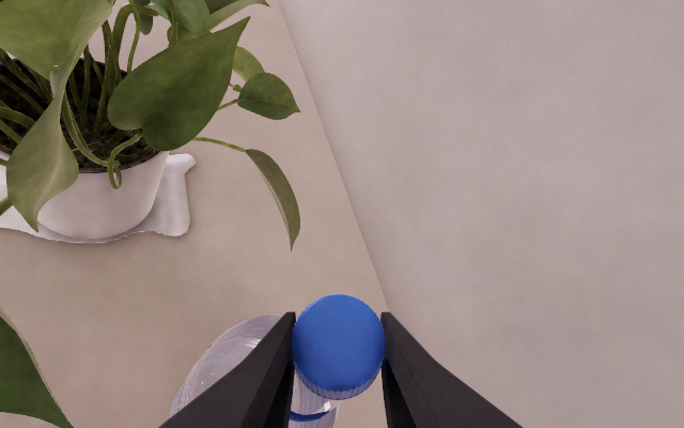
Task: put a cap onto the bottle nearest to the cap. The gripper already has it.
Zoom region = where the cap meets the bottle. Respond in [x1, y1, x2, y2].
[230, 218, 440, 428]
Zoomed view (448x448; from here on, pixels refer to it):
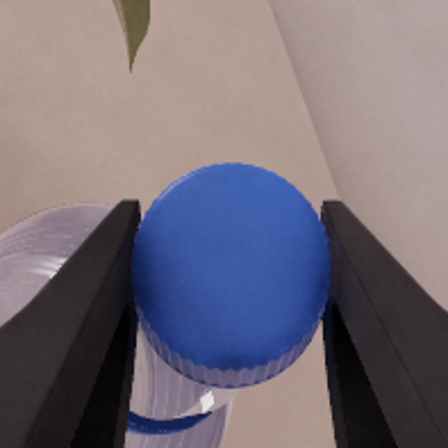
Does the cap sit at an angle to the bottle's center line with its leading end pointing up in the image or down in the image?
Down
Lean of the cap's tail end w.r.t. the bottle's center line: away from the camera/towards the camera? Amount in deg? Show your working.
Leading end at (229, 279)
10 mm back along its center line: (231, 260)
If it were straight, that would be at (261, 264)
The difference has a component of 23.0 px towards the camera
At about 5.97 px/mm, that's 23.0 / 5.97 = 3.9 mm
Its tail end leans asin(3.9 / 10) = 23° that way, so its leading end points away from the camera
Answer: 23 deg towards
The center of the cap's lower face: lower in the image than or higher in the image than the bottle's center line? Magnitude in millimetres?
3.1 mm higher
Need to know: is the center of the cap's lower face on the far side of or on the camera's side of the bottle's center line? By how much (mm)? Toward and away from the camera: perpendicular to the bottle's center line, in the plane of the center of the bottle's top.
4.1 mm to the far side
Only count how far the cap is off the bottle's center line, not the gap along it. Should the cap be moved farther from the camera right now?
No
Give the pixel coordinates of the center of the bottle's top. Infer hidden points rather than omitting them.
(191, 319)
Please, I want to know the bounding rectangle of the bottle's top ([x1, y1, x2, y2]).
[115, 237, 261, 413]
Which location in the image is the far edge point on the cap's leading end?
(310, 234)
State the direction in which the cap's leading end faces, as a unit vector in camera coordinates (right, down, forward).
[-0.03, 0.60, 0.80]
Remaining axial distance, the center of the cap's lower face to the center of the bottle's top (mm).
8.6 mm
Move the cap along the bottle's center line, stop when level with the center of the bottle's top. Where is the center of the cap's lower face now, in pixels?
(206, 291)
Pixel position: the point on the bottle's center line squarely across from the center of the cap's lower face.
(215, 309)
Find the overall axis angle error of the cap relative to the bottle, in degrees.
26
